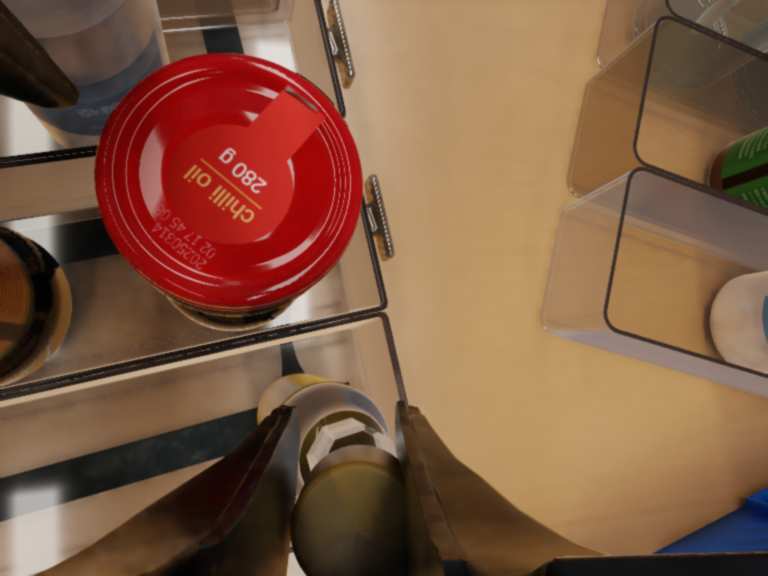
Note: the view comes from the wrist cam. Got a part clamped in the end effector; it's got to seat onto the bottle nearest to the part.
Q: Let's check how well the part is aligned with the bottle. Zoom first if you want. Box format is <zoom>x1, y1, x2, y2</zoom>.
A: <zoom>280, 346, 510, 576</zoom>
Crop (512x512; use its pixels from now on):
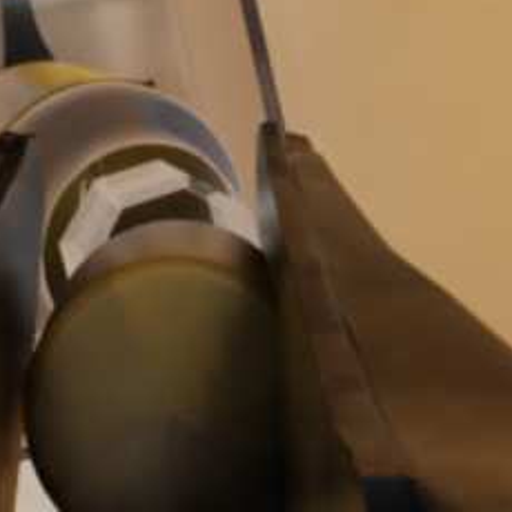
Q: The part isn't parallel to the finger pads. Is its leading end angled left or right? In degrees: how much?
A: left, 1 degree
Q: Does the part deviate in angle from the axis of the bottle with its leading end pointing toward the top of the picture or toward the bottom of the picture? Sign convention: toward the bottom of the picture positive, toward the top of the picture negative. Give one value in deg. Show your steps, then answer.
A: Leading end at (177, 351)
10 mm back along its center line: (174, 381)
If it were straight, that would be at (198, 376)
The difference has a component of 4.2 px toward the bottom of the picture
At about 10.78 px/mm, that's 4.2 / 10.78 = 0.4 mm
Its back end leans asin(0.4 / 10) = 2° that way, so its leading end points toward the top of the picture
So: -2
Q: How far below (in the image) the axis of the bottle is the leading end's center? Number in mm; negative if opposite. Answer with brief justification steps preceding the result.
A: Leading end at (177, 351), bottle at (175, 274)
Gap along the axis ≈ 3.8 mm
Pushed straight on, it lands at (169, 342)
Its miss has a component of 67.2 px toward the bottom of the picture
Scale that way ≈ 9.65 px/mm
Offset = 67.2 / 9.65 = 7.0 mm
So: +7.0
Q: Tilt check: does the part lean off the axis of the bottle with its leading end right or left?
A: right
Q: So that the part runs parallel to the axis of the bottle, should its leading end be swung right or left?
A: left
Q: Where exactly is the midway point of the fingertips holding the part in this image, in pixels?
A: (171, 121)
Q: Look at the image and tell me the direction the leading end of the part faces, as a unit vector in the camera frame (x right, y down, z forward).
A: [-0.02, 0.07, 1.00]
